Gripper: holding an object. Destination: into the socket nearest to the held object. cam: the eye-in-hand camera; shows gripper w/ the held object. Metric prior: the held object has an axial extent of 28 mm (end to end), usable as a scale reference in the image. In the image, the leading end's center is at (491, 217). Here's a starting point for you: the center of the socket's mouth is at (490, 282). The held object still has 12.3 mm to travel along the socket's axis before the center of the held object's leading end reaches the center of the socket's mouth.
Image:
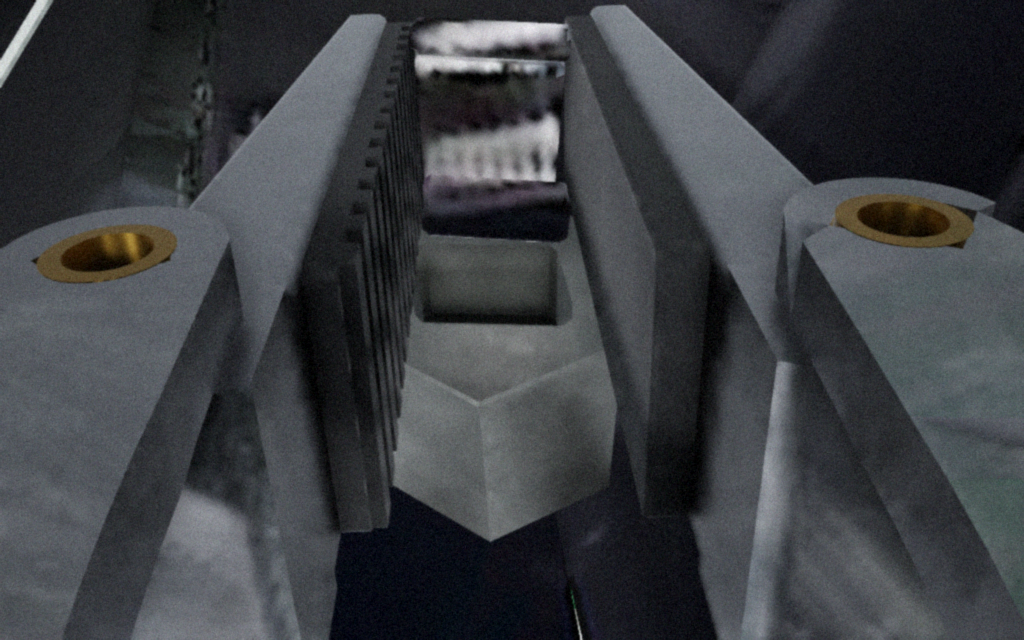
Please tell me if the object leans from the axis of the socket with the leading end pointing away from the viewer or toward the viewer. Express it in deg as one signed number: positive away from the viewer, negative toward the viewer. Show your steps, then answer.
If it were straight, the object would be seen about 48° from end-on
It's seen about 50° from end-on
Its rear end leans 50 - 48 = 2° away from the viewer, so its leading end points toward the viewer
Answer: -2
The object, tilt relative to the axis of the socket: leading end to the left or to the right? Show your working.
Leading end at (491, 217)
20 mm back along its center line: (495, 82)
If it were straight, that would be at (484, 86)
The difference has a component of 11.1 px to the right
At about 8.8 px/mm, that's 11.1 / 8.8 = 1.3 mm
Its rear end leans asin(1.3 / 20) = 4° that way, so its leading end points to the left
Answer: Left
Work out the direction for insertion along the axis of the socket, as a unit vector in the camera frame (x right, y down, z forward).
[0.02, 0.66, 0.75]
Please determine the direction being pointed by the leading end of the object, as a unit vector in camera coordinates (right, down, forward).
[-0.04, 0.69, 0.72]
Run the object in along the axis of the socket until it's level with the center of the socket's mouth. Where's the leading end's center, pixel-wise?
(494, 283)
